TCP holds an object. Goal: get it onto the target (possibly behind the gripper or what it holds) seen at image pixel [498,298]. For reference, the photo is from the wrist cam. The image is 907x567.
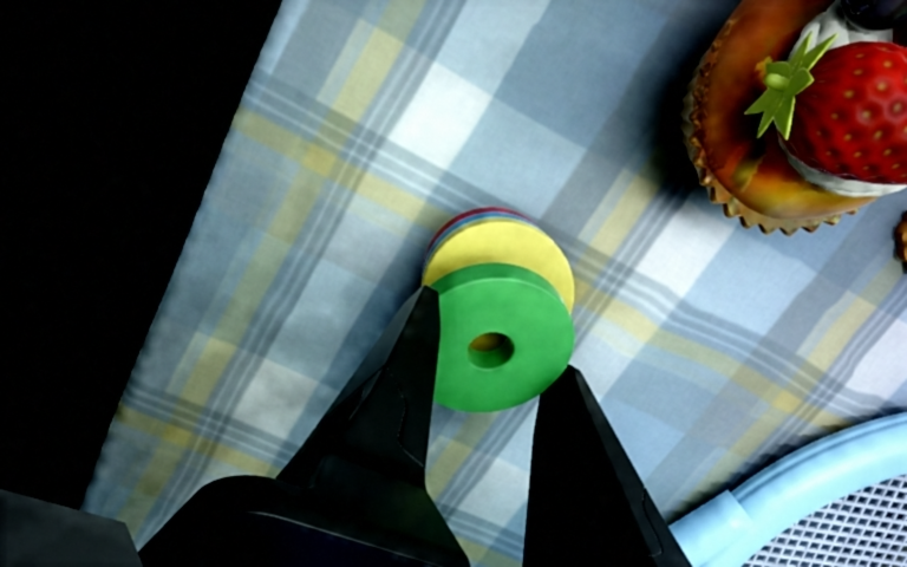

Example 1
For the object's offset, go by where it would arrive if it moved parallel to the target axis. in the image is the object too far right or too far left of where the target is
too far left
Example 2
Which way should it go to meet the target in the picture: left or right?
Right
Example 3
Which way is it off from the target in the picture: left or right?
Left
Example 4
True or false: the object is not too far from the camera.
False
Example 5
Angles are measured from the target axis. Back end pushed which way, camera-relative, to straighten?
Toward the camera.
